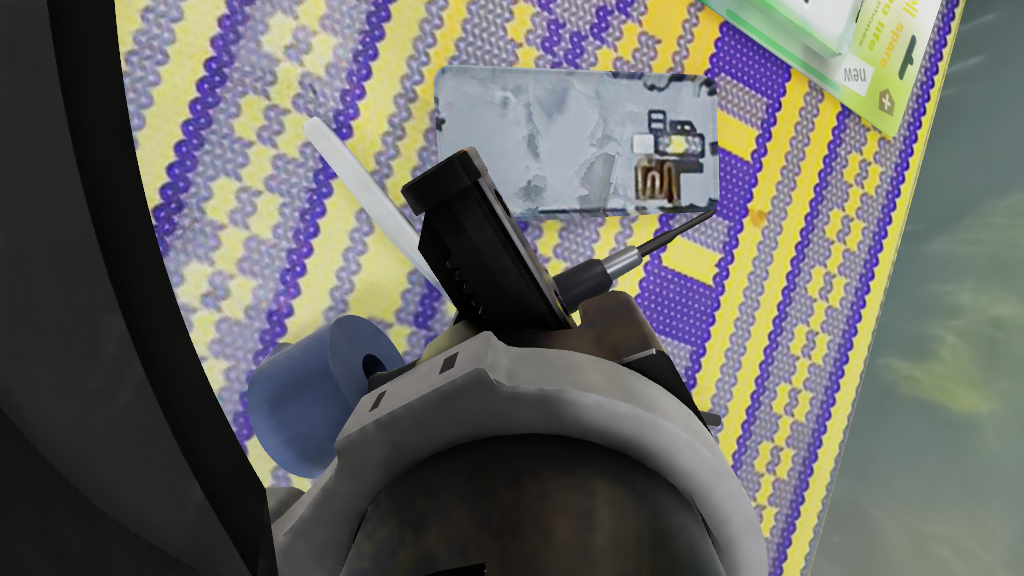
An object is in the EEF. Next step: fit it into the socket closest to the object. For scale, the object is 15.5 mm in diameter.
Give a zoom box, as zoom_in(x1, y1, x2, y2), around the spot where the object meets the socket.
zoom_in(290, 330, 440, 480)
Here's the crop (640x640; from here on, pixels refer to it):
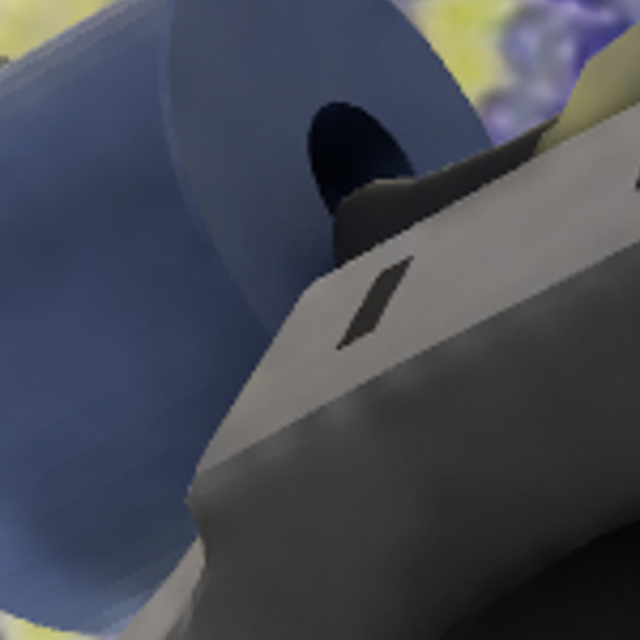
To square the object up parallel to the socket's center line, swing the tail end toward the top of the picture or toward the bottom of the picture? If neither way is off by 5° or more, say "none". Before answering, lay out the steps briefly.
Leading end at (386, 280)
10 mm back along its center line: (484, 226)
If it were straight, that would be at (483, 228)
The difference has a component of 1.5 px toward the top of the picture
At about 12.06 px/mm, that's 1.5 / 12.06 = 0.1 mm
Its tail end leans asin(0.1 / 10) = 1° that way, so its leading end points toward the bottom of the picture
So: none
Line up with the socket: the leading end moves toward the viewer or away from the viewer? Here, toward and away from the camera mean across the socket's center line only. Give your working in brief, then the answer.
Leading end at (386, 280), socket at (370, 185)
Gap along the axis ≈ 3.0 mm
Pushed straight in, it lands at (357, 295)
Its miss has a component of 62.2 px toward the viewer
Scale that way ≈ 6.1 px/mm
Offset = 62.2 / 6.1 = 10.2 mm
So: Away
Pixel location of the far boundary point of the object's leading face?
(424, 257)
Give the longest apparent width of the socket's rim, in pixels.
185
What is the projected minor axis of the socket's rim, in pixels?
95
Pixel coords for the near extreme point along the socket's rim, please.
(325, 207)
